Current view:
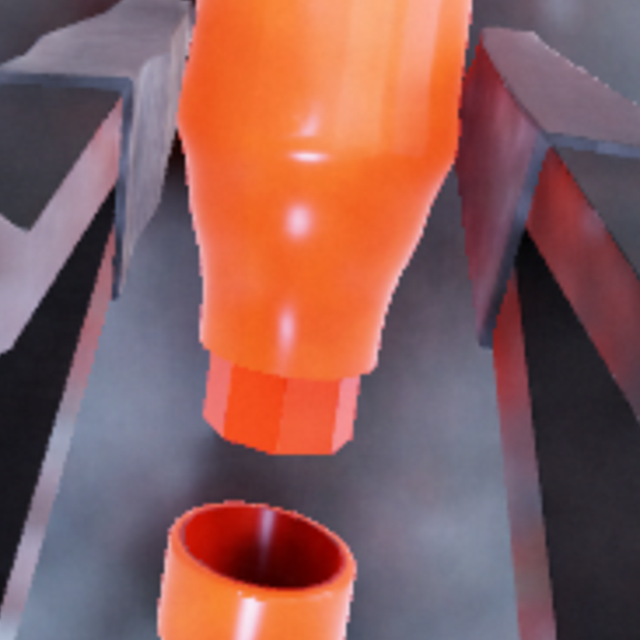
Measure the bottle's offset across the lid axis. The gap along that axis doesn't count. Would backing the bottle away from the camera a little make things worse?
Yes

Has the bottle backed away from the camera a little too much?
Yes

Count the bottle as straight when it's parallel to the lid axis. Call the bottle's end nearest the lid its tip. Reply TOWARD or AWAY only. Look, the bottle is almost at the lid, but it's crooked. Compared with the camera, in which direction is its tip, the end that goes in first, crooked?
TOWARD

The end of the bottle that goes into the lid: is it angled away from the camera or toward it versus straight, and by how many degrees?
Toward the camera, 2°
